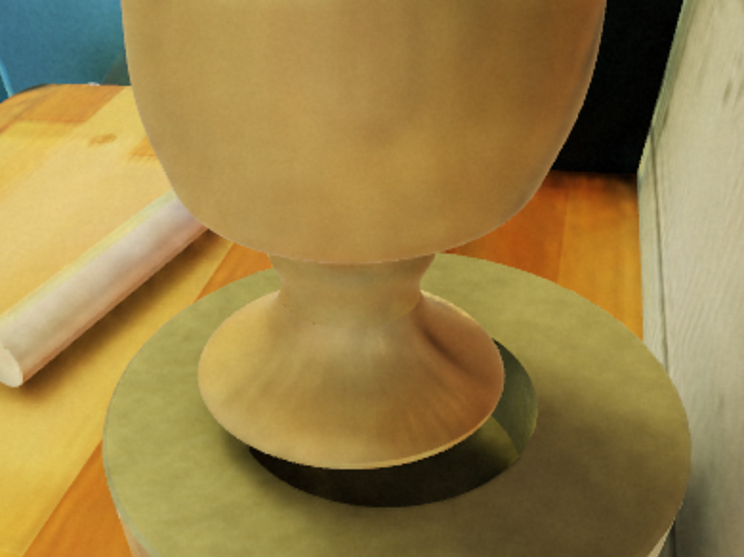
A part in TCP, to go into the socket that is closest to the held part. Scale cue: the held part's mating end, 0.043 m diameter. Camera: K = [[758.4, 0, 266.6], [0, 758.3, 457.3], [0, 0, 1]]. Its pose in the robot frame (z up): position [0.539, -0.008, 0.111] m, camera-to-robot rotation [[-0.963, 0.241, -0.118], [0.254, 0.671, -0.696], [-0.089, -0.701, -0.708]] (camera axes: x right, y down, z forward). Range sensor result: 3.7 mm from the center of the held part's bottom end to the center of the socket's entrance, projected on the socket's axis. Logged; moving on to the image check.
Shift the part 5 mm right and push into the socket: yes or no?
No. Swing the part's tail end 3° towards the camera, pivoting on its lower end. Then make that move, and slide it straight in.

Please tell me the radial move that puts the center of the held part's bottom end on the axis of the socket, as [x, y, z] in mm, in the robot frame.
[-4.6, 1.6, 0.0]

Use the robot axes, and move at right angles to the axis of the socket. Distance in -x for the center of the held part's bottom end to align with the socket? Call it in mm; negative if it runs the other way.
5

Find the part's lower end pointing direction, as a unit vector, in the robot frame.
[0.05, 0.04, -1.00]

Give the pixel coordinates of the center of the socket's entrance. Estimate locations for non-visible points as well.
(381, 394)

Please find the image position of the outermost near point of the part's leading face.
(345, 477)

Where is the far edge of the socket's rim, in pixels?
(379, 308)

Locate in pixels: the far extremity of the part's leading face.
(350, 299)

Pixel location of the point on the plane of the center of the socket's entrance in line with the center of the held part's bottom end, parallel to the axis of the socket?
(348, 395)

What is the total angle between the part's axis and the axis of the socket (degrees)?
4
